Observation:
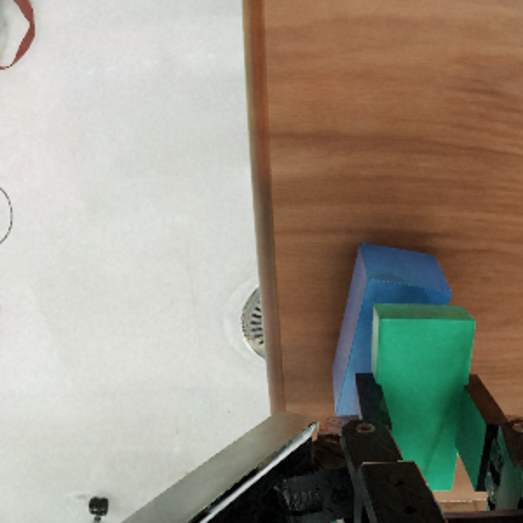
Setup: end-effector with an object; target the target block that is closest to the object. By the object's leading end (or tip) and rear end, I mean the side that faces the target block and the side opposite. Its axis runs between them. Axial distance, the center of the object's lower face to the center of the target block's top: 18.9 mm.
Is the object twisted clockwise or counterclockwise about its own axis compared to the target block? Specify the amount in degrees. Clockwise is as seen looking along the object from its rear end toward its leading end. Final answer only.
counterclockwise, 9°
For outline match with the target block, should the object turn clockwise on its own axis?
yes
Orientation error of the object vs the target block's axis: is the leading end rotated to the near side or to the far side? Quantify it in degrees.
far side, 13°
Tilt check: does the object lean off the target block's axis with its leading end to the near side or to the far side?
far side
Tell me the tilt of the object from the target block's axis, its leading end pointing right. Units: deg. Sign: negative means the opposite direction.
-3
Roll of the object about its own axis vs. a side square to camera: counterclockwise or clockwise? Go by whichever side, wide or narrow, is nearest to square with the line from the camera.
clockwise
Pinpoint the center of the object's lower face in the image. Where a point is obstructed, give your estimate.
[412, 391]
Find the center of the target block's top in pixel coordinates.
[389, 358]
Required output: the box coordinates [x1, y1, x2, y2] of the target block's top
[334, 277, 454, 423]
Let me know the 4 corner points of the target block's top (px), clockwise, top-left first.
[367, 277], [454, 292], [407, 423], [334, 415]
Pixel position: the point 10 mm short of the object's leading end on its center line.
[417, 405]
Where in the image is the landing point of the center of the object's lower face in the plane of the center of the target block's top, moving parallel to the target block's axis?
[403, 357]
